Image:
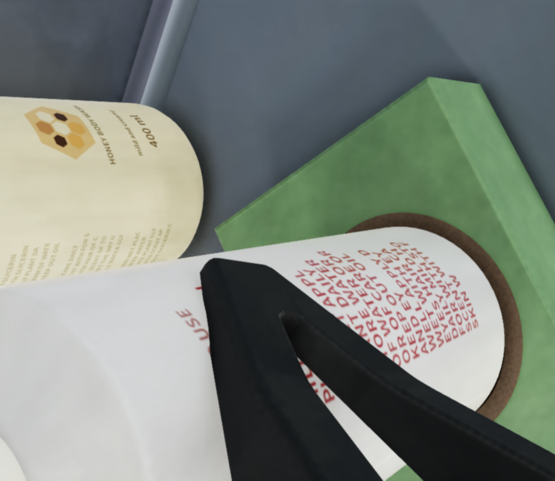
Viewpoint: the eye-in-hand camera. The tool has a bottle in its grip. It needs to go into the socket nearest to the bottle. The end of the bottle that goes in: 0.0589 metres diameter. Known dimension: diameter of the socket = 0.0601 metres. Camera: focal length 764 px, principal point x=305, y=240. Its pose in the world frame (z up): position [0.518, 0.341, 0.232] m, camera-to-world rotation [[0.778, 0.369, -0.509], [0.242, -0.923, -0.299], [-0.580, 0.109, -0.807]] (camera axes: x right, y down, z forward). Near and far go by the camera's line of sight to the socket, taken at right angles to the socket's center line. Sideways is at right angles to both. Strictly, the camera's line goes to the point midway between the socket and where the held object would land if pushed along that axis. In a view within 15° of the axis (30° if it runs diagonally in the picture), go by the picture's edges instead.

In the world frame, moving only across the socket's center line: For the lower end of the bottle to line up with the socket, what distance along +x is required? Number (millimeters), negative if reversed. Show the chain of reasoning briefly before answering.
Move down in the image ≈ 0.6 mm, along [0.72, -0.70, 0.00]
Move farther from the camera ≈ 3.4 mm, along [-0.70, -0.72, 0.00]
x: 0.6 × 0.72 + 3.4 × -0.7 = -1.9 mm
Answer: -1.9
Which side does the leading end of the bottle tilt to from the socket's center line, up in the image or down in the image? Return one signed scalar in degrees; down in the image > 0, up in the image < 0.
0
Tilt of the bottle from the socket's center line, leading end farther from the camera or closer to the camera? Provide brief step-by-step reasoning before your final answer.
Leading end at x=405, y=328
50 mm back along its center line: x=312, y=367
If it were straight, that would be at x=303, y=372
The difference has a component of 9.5 px closer to the camera
At about 3.36 px/mm, that's 9.5 / 3.36 = 2.8 mm
Its rear end leans asin(2.8 / 50) = 3° that way, so its leading end points farther from the camera
Answer: farther
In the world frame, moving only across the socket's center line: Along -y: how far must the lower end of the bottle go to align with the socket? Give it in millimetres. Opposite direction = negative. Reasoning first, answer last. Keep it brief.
Move down in the image ≈ 0.6 mm, along [0.72, -0.70, 0.00]
Move farther from the camera ≈ 3.4 mm, along [-0.70, -0.72, 0.00]
y: 0.6 × -0.7 + 3.4 × -0.72 = -2.9 mm
Answer: +2.9
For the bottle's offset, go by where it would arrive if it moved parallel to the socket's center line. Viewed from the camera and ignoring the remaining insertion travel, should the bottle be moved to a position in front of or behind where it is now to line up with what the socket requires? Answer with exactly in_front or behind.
behind
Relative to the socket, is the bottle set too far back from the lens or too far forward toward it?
Too far forward toward the lens, 3.4 mm.
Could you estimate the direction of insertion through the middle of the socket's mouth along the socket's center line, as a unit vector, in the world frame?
[0.00, 0.00, -1.00]
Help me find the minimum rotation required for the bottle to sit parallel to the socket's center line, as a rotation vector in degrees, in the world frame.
[2, -2, 0]
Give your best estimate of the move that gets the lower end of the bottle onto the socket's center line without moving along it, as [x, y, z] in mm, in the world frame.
[-1.9, -2.9, 0.0]
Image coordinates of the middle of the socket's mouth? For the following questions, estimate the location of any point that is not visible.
x=406, y=331
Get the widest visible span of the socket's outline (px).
207 px
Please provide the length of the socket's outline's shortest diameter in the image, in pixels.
175 px
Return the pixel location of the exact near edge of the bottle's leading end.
x=495, y=290
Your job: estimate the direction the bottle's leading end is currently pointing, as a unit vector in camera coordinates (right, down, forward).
[0.54, -0.08, 0.84]
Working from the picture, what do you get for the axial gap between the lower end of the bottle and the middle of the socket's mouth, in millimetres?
5.7 mm
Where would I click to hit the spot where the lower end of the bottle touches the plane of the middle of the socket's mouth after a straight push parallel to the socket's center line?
x=414, y=325
